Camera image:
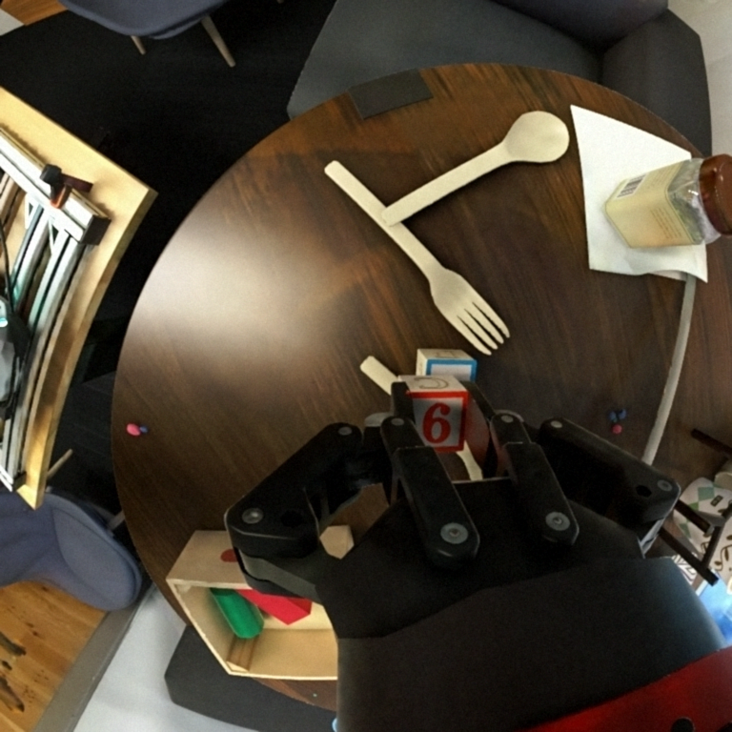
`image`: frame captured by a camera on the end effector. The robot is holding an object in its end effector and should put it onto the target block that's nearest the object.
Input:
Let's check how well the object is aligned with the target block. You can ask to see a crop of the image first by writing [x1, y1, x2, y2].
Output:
[330, 320, 500, 490]
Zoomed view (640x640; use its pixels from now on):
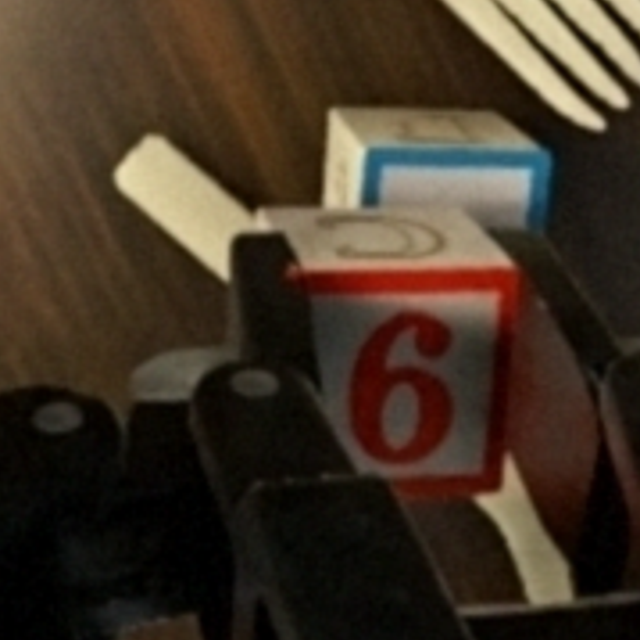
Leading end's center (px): [355, 308]
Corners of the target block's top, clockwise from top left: [358, 147], [552, 150], [535, 332], [347, 333]
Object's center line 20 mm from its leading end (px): [379, 359]
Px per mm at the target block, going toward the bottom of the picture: 6.5
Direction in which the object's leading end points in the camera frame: [0.00, -0.22, 0.98]
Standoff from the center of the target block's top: 11.6 mm
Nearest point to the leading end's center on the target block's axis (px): [468, 265]
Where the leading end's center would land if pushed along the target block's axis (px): [342, 284]
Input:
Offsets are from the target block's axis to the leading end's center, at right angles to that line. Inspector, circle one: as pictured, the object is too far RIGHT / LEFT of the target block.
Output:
Left
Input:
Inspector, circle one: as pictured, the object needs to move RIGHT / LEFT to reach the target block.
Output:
Right
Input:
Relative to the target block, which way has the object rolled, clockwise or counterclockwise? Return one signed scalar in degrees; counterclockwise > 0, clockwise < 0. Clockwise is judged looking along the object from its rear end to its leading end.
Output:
+0.8
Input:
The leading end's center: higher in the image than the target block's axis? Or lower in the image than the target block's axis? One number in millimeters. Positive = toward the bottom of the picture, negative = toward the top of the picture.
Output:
+6.2
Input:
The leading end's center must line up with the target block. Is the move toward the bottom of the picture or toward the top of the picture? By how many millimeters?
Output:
6.2 mm up
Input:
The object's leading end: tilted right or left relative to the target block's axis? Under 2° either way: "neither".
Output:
neither
